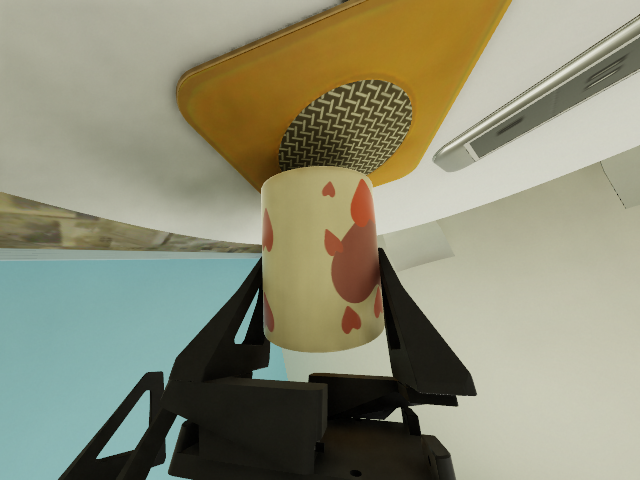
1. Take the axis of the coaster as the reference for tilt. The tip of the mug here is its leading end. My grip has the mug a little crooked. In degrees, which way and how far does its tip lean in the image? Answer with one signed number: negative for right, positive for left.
-14.5°
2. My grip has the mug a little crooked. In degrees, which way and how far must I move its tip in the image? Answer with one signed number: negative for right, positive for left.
14.5°
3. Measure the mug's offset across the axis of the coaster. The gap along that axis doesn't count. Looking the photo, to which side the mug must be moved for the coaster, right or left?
Right
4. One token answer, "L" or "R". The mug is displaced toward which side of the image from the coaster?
L
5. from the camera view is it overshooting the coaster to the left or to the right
to the left
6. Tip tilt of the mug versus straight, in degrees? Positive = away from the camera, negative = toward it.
-8.3°
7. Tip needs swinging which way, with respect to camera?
Away from the camera.
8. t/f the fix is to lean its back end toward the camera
true
